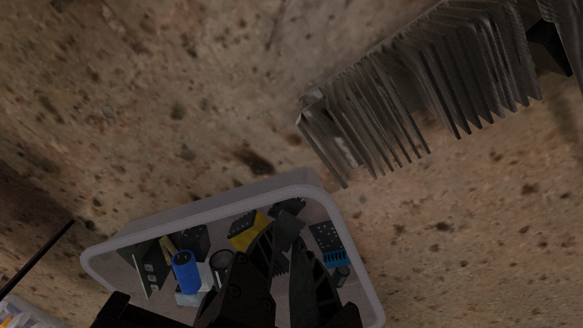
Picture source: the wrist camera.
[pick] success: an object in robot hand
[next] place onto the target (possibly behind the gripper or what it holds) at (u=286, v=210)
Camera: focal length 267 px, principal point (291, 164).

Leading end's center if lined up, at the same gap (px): (283, 228)
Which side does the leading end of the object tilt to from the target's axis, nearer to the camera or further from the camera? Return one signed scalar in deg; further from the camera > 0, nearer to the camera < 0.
18.8
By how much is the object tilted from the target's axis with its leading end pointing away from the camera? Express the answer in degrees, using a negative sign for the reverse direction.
18.8
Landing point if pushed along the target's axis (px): (286, 212)
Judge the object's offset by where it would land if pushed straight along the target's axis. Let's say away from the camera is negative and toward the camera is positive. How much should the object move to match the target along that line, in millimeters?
+1.6 mm
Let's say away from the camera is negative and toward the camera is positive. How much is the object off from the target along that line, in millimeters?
-1.6 mm
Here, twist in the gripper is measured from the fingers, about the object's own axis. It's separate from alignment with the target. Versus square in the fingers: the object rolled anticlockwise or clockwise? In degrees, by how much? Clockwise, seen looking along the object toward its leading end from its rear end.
Anticlockwise, 0.3°
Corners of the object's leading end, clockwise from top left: (281, 209), (304, 221), (286, 249), (263, 238)
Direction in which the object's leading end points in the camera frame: [-0.12, -0.25, 0.96]
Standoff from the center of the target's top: 18.2 mm
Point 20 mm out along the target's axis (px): (283, 229)
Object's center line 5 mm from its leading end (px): (284, 233)
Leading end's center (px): (284, 229)
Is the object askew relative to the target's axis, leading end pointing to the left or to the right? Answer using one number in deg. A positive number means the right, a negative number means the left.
-9.0
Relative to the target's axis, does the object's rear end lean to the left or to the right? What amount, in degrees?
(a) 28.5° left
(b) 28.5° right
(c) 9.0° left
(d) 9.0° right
d
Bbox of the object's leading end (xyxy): [263, 209, 304, 249]
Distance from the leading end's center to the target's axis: 1.7 mm
